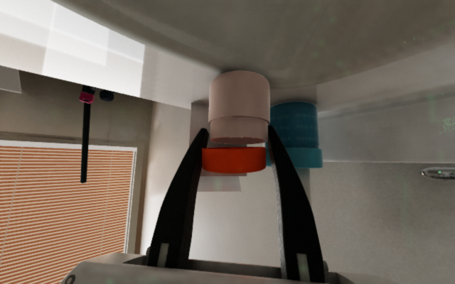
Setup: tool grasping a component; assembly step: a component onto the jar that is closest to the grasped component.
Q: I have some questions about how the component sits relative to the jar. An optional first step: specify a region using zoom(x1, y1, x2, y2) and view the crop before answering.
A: zoom(180, 100, 320, 240)
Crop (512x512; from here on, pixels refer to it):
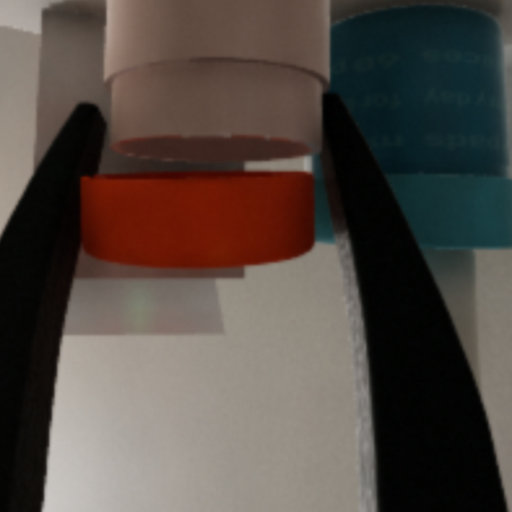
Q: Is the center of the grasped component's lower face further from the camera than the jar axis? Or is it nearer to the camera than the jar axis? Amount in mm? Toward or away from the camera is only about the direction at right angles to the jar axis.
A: Hard to tell from this view: somewhere between 12 mm nearer and 9 mm further. A closer look or another angle would help.
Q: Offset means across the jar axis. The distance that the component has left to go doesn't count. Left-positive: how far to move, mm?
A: -4 mm
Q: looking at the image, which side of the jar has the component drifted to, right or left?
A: left
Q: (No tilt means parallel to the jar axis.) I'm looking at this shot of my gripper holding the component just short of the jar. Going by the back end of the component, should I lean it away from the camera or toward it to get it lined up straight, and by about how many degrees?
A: Toward the camera, 7°
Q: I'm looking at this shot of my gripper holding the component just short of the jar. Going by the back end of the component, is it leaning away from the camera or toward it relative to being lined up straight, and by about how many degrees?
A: Away from the camera, 7°
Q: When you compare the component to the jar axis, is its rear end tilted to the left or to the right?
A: right
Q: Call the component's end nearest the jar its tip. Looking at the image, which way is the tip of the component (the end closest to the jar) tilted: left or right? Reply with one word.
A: left
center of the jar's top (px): (214, 150)
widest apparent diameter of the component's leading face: 233 px
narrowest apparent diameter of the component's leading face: 8 px
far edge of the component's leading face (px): (197, 170)
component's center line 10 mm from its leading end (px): (196, 215)
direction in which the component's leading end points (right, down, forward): [-0.02, -1.00, 0.00]
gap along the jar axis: 6 mm
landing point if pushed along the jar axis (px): (196, 150)
